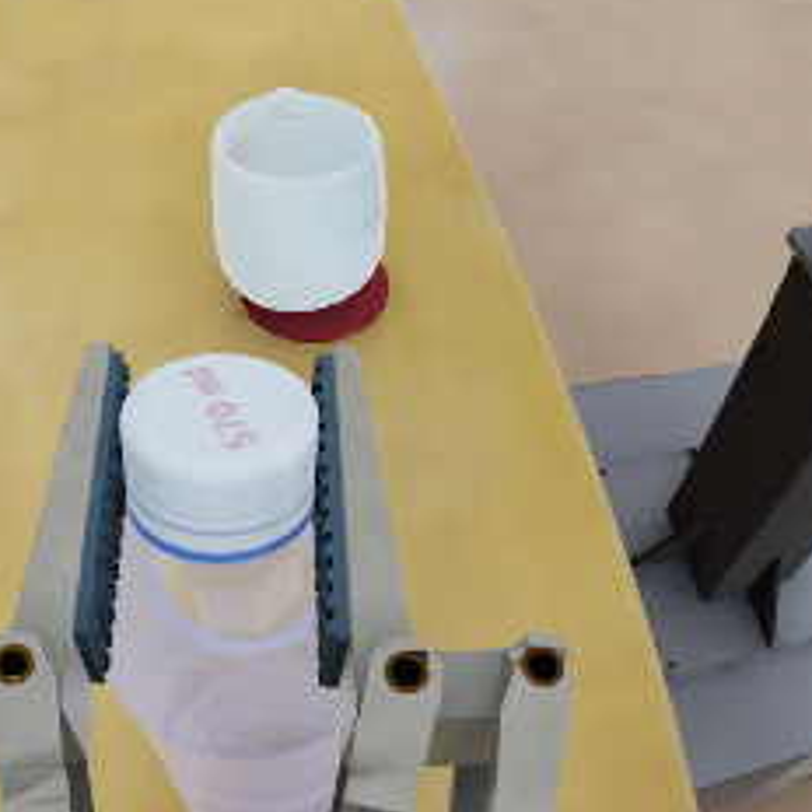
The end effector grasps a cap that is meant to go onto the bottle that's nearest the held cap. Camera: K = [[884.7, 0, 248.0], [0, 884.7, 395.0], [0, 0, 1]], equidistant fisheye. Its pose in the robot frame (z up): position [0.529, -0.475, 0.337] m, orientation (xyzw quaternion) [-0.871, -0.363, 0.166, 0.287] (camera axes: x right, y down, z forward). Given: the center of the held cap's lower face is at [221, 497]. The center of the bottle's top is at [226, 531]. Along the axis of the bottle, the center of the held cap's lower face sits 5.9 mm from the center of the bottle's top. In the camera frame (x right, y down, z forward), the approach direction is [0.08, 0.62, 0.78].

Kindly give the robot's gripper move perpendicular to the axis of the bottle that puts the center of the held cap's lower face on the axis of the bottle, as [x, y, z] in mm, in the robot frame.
[2.9, -2.1, 0.0]

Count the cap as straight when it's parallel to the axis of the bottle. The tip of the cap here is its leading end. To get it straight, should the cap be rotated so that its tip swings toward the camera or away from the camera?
Away from the camera

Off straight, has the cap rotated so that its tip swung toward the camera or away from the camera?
Toward the camera

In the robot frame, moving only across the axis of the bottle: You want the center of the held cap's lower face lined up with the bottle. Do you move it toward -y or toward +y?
-y

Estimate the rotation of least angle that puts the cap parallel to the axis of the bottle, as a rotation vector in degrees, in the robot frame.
[14, 7, 0]

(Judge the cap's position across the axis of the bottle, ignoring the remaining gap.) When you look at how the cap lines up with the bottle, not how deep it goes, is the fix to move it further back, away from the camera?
No

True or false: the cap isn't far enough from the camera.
False

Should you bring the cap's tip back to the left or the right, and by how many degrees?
The right, 8°

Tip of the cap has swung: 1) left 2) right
1

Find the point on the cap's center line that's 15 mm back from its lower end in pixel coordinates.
[219, 433]

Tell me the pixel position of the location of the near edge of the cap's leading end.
[238, 566]

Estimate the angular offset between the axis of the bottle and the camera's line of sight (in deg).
30

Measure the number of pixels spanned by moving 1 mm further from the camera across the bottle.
4.7

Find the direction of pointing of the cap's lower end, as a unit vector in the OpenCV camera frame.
[-0.01, 0.80, 0.60]

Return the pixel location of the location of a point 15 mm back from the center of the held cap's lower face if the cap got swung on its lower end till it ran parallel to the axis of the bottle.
[211, 450]

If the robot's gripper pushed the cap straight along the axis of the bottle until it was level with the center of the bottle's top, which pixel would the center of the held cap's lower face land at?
[224, 514]

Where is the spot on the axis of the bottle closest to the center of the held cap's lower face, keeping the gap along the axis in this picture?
[223, 514]
